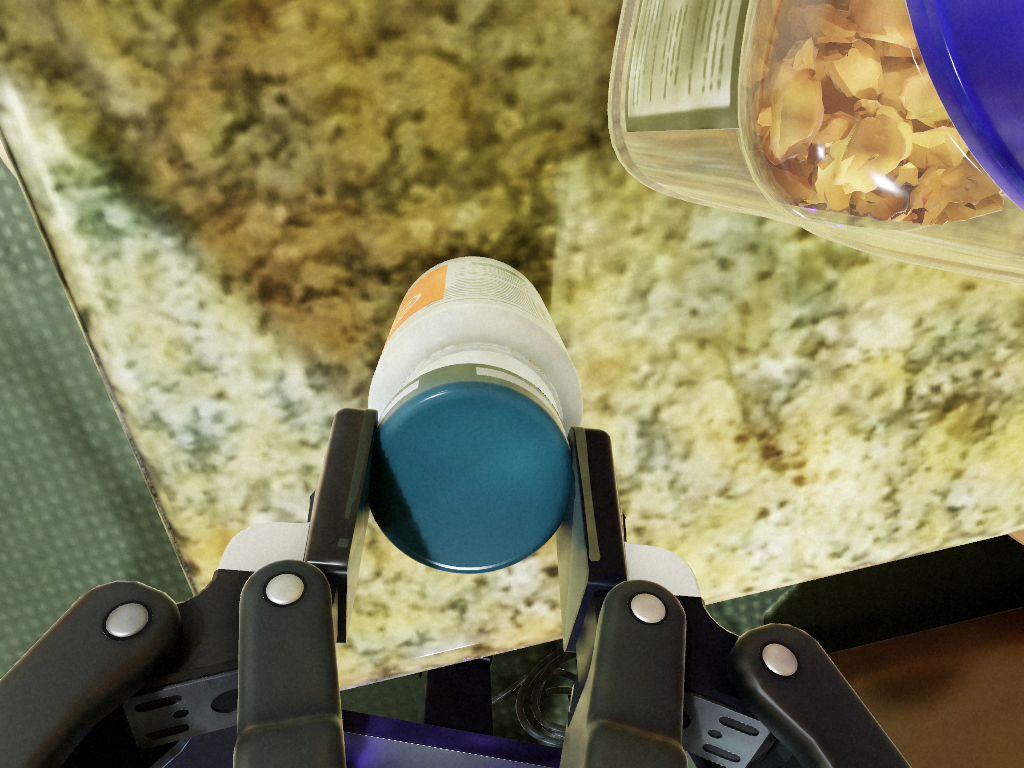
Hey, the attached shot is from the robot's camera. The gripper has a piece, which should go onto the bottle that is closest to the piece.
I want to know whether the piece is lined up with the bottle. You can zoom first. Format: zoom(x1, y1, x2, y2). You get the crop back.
zoom(310, 280, 670, 640)
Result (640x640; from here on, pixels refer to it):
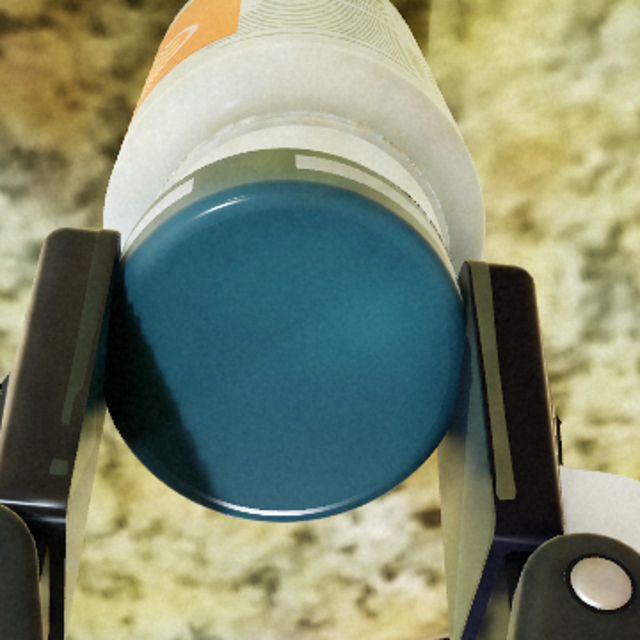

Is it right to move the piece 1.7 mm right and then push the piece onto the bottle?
Yes. It's already straight, so go ahead.

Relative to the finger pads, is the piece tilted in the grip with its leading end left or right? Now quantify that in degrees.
0°

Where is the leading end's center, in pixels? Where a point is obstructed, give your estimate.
(284, 311)

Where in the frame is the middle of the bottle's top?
(299, 305)

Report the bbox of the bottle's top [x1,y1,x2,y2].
[138, 153, 456, 446]

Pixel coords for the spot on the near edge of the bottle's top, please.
(294, 152)

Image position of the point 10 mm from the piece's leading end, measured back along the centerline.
(285, 349)

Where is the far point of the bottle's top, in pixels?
(303, 447)

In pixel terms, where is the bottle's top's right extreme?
(457, 299)

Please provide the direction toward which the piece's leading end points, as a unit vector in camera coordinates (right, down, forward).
[-0.06, -0.31, 0.95]

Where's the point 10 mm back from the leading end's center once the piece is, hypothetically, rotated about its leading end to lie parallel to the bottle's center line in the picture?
(285, 349)

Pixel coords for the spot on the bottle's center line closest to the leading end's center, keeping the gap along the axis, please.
(299, 314)

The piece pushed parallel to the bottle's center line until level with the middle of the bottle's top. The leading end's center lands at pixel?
(284, 302)

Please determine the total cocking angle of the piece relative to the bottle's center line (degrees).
0°
